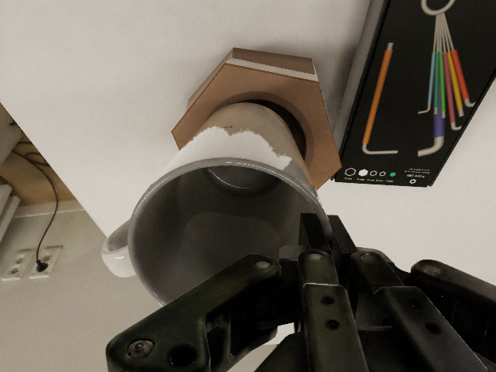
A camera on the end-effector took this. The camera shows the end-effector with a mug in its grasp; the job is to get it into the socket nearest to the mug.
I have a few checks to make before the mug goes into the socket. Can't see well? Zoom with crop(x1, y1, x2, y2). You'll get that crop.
crop(130, 60, 400, 330)
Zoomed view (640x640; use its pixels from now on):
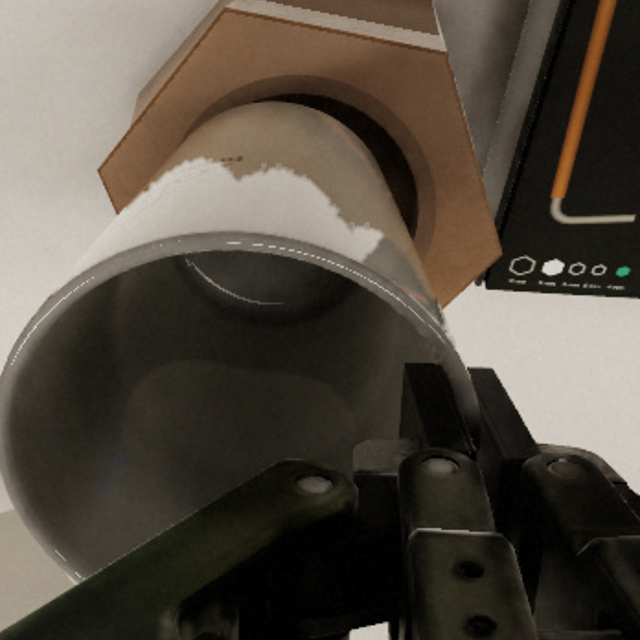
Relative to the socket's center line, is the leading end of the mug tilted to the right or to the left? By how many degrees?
Left, 4 deg
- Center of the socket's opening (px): (298, 212)
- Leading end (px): (274, 215)
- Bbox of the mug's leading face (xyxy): [159, 101, 389, 318]
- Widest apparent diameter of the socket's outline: 237 px
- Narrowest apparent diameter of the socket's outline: 223 px
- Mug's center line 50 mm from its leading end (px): (263, 282)
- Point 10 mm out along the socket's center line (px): (295, 223)
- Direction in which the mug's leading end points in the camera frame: [0.05, -0.42, 0.91]
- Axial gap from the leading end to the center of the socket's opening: 5 mm
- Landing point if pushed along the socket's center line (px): (275, 210)
